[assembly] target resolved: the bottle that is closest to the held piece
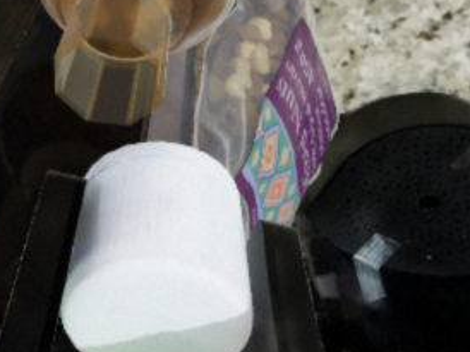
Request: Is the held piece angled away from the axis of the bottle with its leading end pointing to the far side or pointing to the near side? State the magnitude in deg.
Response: 1° to the near side
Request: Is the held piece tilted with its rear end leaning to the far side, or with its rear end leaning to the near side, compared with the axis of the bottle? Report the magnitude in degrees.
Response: 1° to the far side
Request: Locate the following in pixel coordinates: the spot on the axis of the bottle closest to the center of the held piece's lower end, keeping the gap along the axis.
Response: (91, 156)
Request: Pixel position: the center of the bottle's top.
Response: (109, 81)
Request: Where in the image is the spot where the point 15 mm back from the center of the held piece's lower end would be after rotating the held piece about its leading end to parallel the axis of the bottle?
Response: (152, 272)
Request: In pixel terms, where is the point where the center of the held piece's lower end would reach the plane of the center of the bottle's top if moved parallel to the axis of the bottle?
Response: (166, 120)
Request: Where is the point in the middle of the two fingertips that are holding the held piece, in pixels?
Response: (158, 231)
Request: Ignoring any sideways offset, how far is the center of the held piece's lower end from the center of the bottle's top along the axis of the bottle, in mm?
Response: 23 mm
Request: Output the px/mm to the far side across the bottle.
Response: 3.7
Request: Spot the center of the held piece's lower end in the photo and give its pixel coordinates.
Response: (158, 201)
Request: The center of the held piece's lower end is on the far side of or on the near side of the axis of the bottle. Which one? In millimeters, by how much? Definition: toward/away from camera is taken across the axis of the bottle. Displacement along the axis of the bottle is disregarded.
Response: 8 mm to the far side
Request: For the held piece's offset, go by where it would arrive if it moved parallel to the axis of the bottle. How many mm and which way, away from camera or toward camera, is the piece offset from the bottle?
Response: 8 mm away from the camera.
